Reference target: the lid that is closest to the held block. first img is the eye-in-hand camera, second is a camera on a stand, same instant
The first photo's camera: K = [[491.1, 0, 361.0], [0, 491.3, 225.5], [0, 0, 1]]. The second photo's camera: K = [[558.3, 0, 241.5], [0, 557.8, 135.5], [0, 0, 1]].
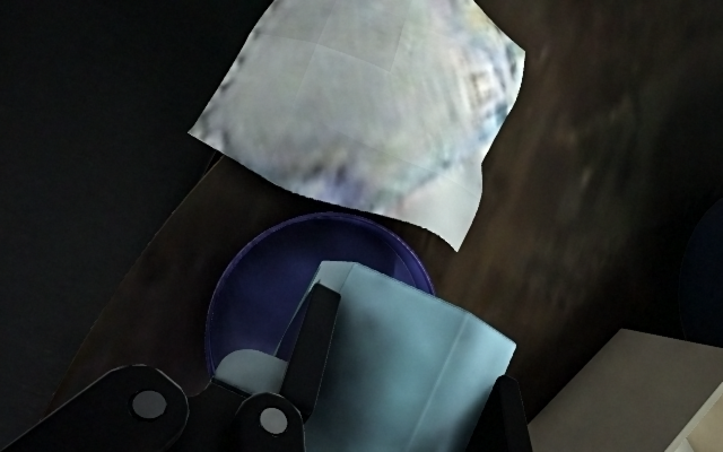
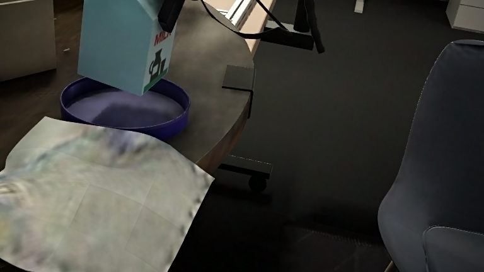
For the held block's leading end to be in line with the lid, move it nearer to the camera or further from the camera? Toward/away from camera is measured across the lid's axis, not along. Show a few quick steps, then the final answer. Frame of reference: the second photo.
The second photo: leading end at (124, 73), lid at (126, 97)
The first photo: leading end at (350, 353), lid at (332, 333)
Let g be the gap along the axis, d the offset away from the second photo's camera, and s the offset to the right in the second photo
s ≈ -1.8 mm
In the second photo it looks 17.3 mm out along the axis: 0.9 g + 0.44 d = 17.3
In the first photo it looks 2.6 mm across the axis (down is positive): 0.86 d + 0.51 s = 2.6
Solving: g = 17.2 mm, d = 4.1 mm
Answer: Nearer
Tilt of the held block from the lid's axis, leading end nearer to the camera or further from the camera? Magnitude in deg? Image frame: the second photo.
Further, 2°
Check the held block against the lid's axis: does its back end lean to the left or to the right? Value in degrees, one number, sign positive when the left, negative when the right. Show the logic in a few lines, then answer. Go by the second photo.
Leading end at (124, 73)
50 mm back along its center line: (135, 8)
If it were straight, that would be at (125, 6)
The difference has a component of 10.4 px to the right
At about 1.49 px/mm, that's 10.4 / 1.49 = 7.0 mm
Its back end leans asin(7.0 / 50) = 8° that way, so its leading end points to the left
Answer: -8
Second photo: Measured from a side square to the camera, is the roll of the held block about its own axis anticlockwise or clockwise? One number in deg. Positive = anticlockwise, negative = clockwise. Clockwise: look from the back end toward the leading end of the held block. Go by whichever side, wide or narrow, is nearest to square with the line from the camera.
-20
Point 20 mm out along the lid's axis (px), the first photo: (348, 343)
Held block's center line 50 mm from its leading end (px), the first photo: (384, 389)
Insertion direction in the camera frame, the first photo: [-0.33, 0.03, 0.94]
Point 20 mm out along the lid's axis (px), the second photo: (126, 72)
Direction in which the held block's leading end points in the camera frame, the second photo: [-0.26, 0.84, 0.48]
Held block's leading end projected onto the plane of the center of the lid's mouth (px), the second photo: (124, 95)
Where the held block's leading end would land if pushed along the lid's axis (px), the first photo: (336, 344)
